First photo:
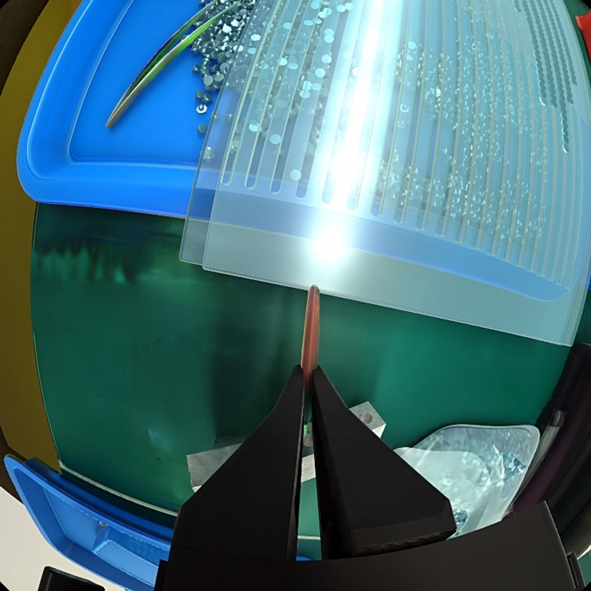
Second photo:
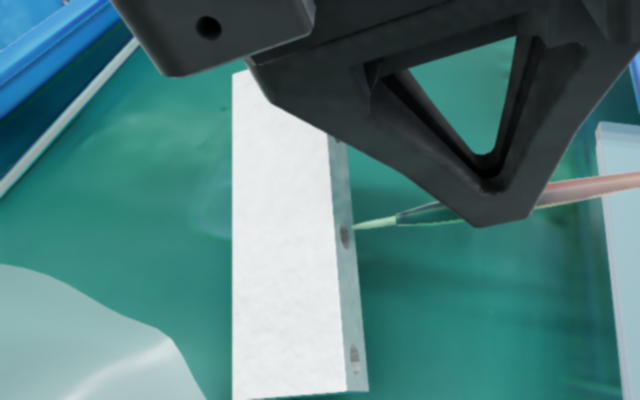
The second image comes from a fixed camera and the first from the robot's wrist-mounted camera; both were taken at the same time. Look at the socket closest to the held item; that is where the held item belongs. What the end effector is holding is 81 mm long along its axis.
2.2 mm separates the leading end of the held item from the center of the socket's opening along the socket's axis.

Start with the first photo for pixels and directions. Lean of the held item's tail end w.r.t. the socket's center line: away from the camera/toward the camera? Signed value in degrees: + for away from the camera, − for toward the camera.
2
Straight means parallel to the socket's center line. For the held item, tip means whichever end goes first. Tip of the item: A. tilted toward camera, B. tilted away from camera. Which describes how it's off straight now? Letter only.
A
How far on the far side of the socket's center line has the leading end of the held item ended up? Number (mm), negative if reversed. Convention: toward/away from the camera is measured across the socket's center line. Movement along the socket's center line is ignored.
-1
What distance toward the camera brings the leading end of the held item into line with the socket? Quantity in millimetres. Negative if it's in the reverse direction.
-1
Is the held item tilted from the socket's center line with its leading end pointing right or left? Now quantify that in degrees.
0°
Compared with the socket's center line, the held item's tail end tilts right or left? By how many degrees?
0°
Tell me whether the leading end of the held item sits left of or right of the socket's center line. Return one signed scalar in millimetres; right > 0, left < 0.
-2
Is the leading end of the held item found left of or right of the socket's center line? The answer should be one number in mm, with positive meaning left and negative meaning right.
2
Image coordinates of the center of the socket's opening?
[308, 439]
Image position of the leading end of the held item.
[303, 438]
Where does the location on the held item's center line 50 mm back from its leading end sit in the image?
[309, 362]
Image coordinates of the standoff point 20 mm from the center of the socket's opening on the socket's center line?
[311, 416]
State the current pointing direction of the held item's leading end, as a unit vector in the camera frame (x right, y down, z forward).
[-0.02, 0.89, 0.46]
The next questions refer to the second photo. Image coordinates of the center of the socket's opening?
[344, 236]
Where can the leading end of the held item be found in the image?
[351, 227]
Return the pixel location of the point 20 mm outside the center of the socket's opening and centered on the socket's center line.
[414, 223]
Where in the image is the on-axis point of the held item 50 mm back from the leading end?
[538, 196]
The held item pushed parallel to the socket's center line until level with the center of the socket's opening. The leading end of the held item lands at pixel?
[344, 228]
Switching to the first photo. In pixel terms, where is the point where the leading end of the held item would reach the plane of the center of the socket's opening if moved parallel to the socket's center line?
[303, 440]
